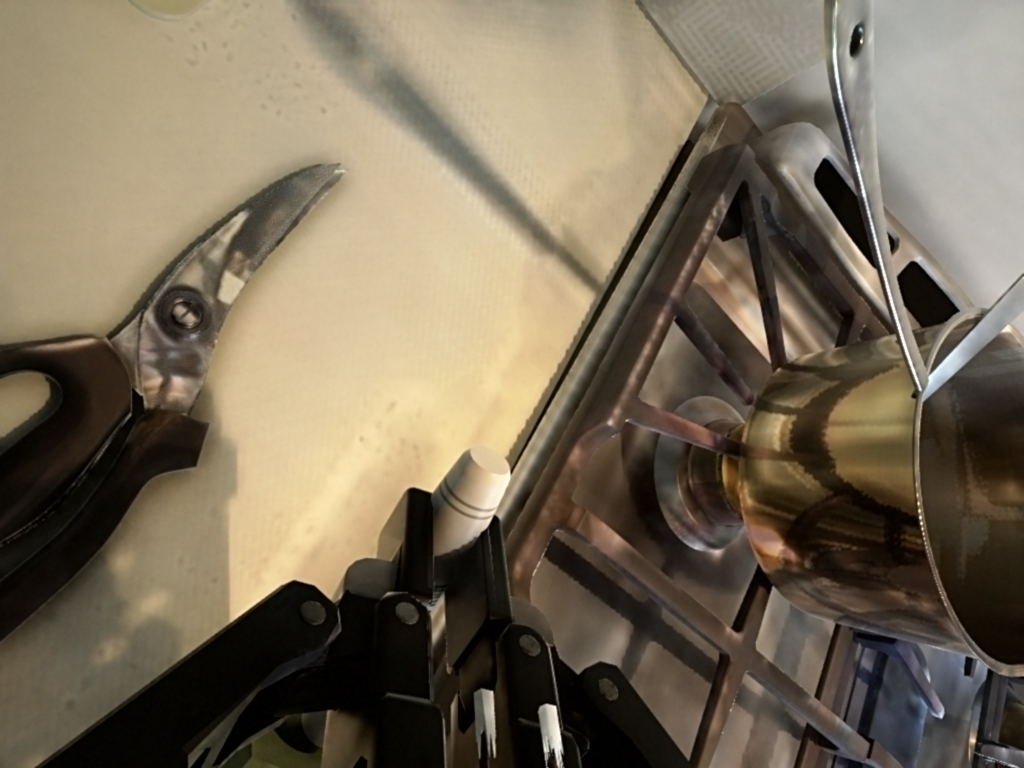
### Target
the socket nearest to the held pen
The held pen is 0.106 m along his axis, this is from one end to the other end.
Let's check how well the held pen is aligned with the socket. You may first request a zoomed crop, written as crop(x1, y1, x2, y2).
crop(260, 628, 400, 768)
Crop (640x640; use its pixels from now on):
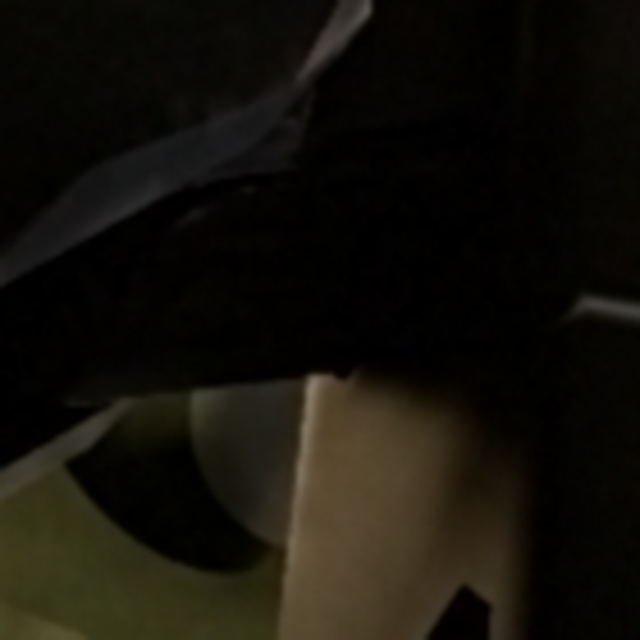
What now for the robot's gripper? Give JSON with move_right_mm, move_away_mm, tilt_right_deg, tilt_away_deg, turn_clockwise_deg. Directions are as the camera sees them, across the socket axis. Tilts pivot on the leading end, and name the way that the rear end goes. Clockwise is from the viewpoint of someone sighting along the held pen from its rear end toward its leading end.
{"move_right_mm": -7.0, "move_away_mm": -2.3, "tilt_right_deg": 6, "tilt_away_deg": 26, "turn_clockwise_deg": 0}
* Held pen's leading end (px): [321, 428]
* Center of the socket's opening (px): [163, 457]
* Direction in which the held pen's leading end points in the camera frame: [-0.47, 0.80, 0.37]
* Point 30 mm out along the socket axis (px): [454, 97]
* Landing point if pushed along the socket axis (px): [253, 513]
